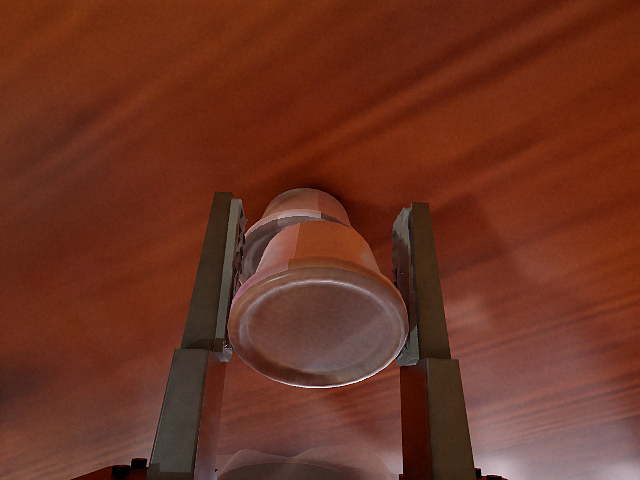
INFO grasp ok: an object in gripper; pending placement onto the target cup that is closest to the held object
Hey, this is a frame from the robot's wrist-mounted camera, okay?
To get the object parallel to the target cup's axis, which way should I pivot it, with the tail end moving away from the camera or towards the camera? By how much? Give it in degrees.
away, 0.7°

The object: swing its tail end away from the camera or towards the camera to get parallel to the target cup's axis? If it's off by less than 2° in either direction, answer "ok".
ok

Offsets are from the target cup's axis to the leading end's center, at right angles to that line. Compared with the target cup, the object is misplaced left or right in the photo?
Right

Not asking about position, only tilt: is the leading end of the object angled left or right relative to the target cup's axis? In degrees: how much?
left, 1.1°

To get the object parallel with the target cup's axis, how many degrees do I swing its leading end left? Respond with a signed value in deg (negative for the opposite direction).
-1.1

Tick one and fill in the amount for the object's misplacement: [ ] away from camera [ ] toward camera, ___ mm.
Toward camera, 11 mm

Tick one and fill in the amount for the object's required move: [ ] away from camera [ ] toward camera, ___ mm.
Away from camera, 11 mm
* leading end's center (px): (318, 263)
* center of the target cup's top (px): (302, 273)
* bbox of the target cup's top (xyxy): [235, 218, 370, 318]
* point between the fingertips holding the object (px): (320, 213)
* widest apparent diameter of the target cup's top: 135 px
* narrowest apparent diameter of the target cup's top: 99 px
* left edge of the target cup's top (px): (234, 269)
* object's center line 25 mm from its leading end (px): (318, 335)
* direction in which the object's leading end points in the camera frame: [0.00, -0.61, 0.79]
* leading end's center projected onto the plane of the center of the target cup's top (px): (318, 244)
